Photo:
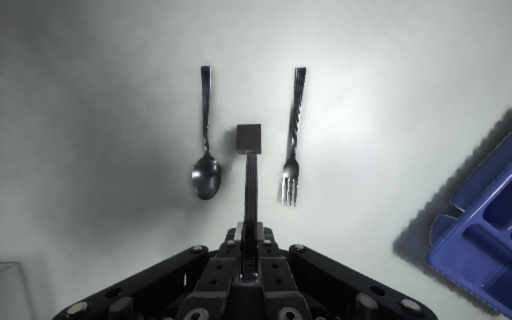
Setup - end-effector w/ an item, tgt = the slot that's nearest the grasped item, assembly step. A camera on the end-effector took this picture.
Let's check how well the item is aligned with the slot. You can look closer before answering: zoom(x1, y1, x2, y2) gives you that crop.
zoom(200, 110, 300, 210)
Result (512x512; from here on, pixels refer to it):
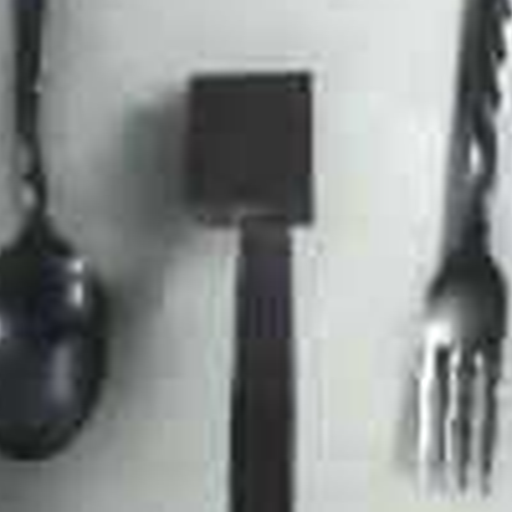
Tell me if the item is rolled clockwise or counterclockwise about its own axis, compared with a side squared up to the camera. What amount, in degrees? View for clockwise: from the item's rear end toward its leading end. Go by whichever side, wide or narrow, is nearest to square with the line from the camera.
Can't tell exactly from this view: somewhere between 37° clockwise and 8° counterclockwise. A closer look or another angle would help.
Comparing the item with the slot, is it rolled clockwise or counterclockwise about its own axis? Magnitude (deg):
Can't tell exactly from this view: somewhere between 47° clockwise and 2° clockwise. I'd look again from closer, or from another side.
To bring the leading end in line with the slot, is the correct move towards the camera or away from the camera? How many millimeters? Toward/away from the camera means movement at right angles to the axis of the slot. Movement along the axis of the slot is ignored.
Can't tell exactly from this view: somewhere between 4.0 mm towards and 10.0 mm away. A closer look or another angle would help.
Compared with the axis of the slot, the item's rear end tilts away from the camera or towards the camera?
towards
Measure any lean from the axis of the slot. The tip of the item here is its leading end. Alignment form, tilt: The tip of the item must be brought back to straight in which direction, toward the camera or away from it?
The tip must be brought back 21° toward the camera.
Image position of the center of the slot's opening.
(263, 213)
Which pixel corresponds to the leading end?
(264, 220)
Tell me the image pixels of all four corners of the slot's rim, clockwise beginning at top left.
(232, 208), (294, 207), (294, 217), (234, 218)
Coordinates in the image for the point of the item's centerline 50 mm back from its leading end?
(261, 408)
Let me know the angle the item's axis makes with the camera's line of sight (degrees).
48°
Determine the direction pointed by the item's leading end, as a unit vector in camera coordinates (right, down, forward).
[0.00, -0.76, 0.64]
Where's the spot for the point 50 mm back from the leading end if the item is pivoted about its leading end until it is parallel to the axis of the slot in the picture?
(263, 437)
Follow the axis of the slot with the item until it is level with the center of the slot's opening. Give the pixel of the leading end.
(264, 212)
